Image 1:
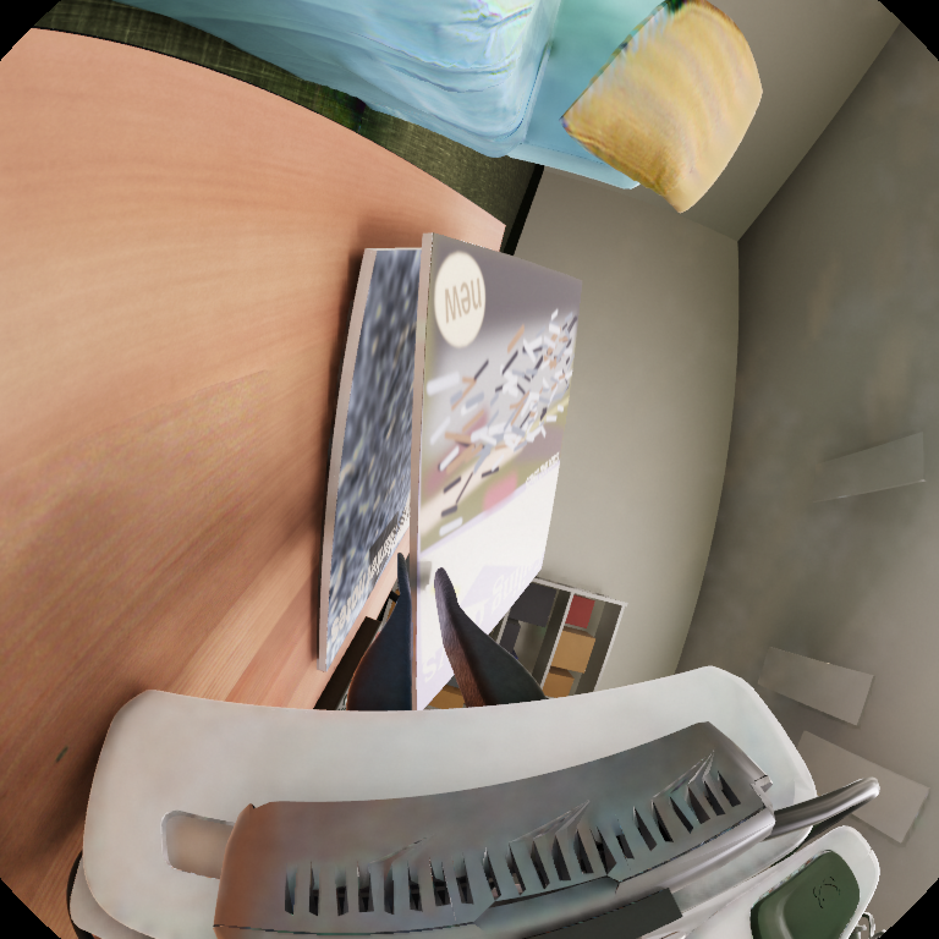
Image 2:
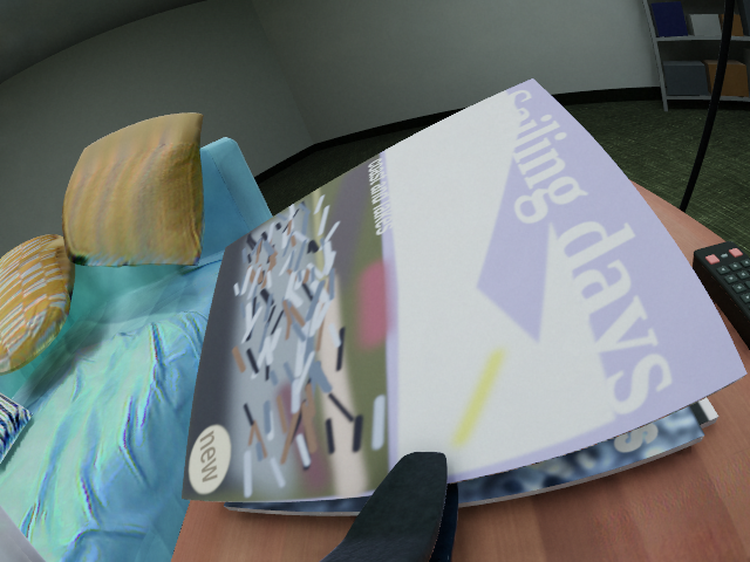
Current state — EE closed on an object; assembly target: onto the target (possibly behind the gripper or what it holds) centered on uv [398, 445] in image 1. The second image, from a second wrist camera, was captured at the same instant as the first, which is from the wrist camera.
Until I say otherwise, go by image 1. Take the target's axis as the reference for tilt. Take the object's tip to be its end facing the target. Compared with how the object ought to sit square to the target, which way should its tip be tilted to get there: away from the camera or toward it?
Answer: Toward it
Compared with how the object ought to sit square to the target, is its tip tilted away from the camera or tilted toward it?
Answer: Away from the camera
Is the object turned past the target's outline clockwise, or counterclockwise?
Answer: clockwise
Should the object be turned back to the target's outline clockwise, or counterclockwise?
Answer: counterclockwise
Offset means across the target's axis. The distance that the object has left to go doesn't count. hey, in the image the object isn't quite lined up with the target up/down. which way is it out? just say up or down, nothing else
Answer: up
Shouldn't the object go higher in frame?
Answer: No
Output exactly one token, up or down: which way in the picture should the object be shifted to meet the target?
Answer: down
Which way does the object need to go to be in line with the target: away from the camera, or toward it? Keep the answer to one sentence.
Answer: It needs to go away from the camera.
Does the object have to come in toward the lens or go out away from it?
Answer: out
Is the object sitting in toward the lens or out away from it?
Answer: in
